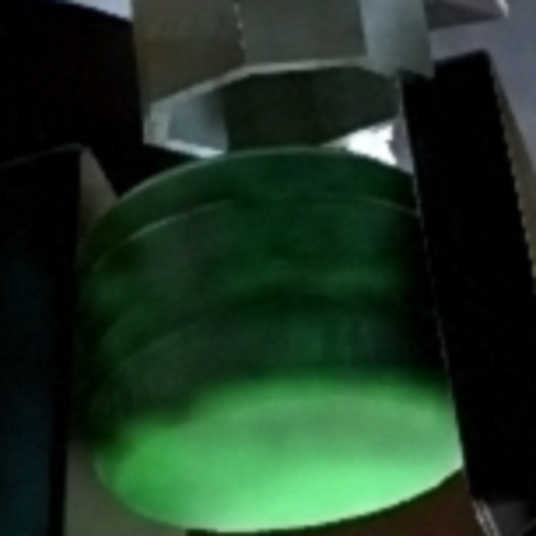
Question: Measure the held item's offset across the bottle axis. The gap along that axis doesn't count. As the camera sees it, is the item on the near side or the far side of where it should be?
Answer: the far side

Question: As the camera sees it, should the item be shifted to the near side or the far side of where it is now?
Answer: the near side

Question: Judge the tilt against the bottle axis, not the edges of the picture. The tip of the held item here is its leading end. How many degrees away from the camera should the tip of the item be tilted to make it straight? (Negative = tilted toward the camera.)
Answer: -12.3°

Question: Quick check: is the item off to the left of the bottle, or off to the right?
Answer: It's off to the left.

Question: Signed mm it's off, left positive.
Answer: 3.0 mm

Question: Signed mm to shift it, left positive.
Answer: -3.0 mm
